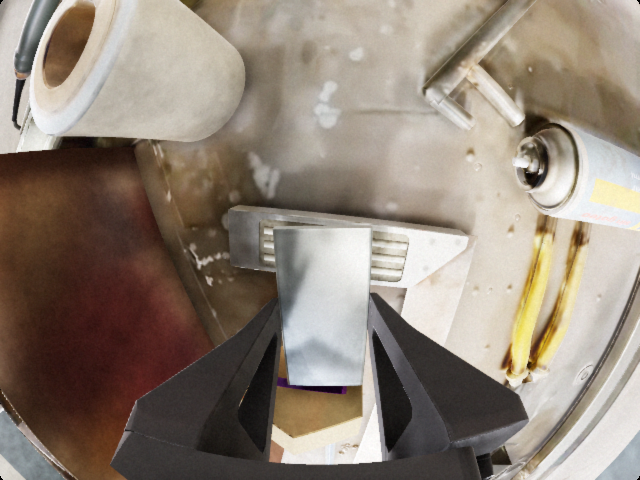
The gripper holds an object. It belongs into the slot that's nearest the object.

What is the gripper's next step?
Tilt the object's back end 4 deg right, pivoting on its leading end. Roll it 5 deg clockwise, as seen from its back end. Move the object 10 mm left and 3 mm away from the camera. Then slide it straight in.
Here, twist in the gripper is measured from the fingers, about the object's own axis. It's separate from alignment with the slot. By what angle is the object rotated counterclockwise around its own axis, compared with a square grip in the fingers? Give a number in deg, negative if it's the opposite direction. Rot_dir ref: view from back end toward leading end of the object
-1
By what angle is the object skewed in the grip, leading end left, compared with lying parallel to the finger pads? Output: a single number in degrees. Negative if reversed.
0
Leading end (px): (325, 382)
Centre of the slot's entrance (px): (305, 385)
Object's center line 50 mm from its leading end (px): (323, 297)
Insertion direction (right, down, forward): [-0.05, 0.96, 0.27]
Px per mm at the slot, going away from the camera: 1.3
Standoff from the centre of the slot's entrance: 6 mm
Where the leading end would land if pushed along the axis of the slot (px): (324, 390)
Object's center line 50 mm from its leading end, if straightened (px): (332, 297)
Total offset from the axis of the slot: 10 mm
